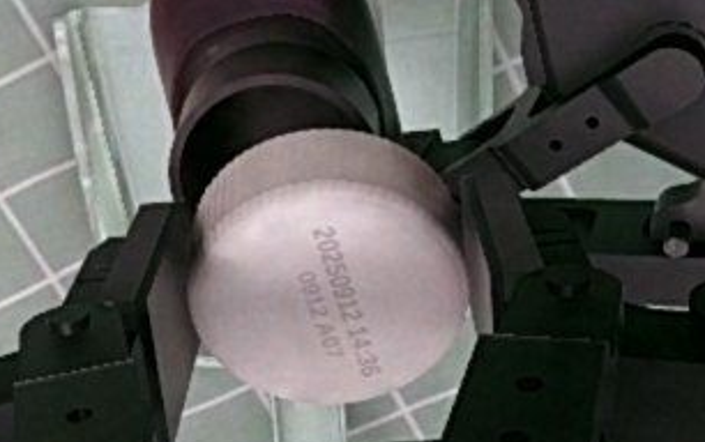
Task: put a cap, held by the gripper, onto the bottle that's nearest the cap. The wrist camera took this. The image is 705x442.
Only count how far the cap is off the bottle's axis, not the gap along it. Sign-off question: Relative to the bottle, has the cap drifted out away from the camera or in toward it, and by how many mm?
Out away from the camera, 5.7 mm

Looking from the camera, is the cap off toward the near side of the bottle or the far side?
Far side

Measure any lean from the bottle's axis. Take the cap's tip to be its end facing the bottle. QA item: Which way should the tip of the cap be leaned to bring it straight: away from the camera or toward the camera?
The tip should be leaned 10.7° away from the camera.

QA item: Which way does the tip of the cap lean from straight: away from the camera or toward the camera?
The tip leans 10.7° toward the camera.

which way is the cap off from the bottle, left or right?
right
